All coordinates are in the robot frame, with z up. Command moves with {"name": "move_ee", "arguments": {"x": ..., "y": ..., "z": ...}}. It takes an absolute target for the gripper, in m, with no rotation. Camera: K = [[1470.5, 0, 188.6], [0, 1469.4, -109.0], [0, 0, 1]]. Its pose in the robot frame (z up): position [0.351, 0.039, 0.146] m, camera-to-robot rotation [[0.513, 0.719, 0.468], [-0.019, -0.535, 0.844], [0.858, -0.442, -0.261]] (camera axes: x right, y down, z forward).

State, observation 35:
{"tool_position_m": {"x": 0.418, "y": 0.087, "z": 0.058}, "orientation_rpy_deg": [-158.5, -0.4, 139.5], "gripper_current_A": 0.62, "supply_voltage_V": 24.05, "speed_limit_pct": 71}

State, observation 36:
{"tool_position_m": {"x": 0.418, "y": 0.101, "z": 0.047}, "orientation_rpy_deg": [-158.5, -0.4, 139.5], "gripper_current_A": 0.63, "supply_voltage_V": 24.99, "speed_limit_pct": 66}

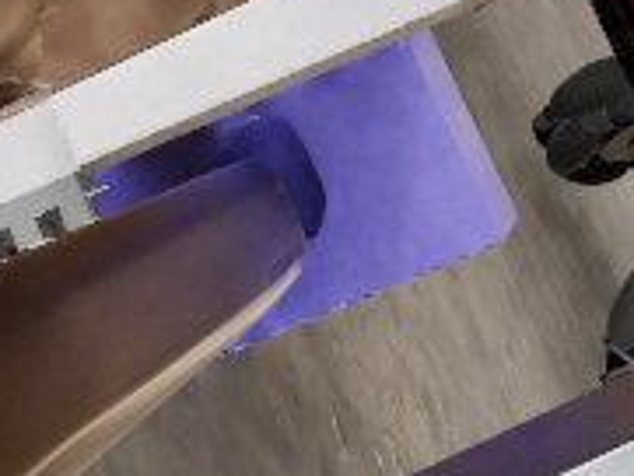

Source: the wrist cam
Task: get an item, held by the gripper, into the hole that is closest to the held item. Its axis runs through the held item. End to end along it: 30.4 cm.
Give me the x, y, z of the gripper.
{"x": 0.418, "y": 0.101, "z": 0.047}

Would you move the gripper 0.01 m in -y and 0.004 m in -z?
{"name": "move_ee", "arguments": {"x": 0.418, "y": 0.091, "z": 0.043}}

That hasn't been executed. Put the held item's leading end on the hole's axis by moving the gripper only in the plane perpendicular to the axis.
{"name": "move_ee", "arguments": {"x": 0.412, "y": 0.106, "z": 0.054}}
